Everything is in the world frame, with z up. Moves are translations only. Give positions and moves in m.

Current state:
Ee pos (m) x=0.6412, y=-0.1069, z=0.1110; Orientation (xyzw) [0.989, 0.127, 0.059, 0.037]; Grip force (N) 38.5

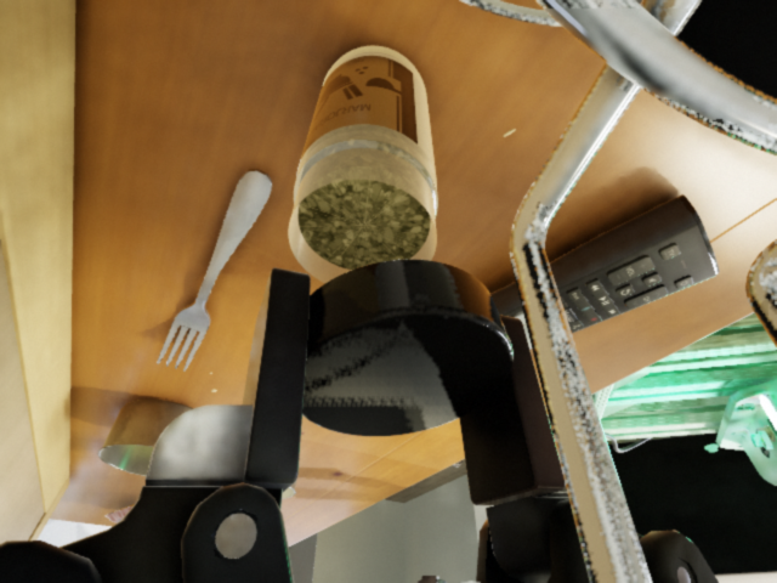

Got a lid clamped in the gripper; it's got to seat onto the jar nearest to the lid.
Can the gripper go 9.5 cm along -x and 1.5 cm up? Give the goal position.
x=0.5462, y=-0.1069, z=0.1260

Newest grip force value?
38.5 N

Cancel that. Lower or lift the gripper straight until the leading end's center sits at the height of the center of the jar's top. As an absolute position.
x=0.6412, y=-0.1069, z=0.0737
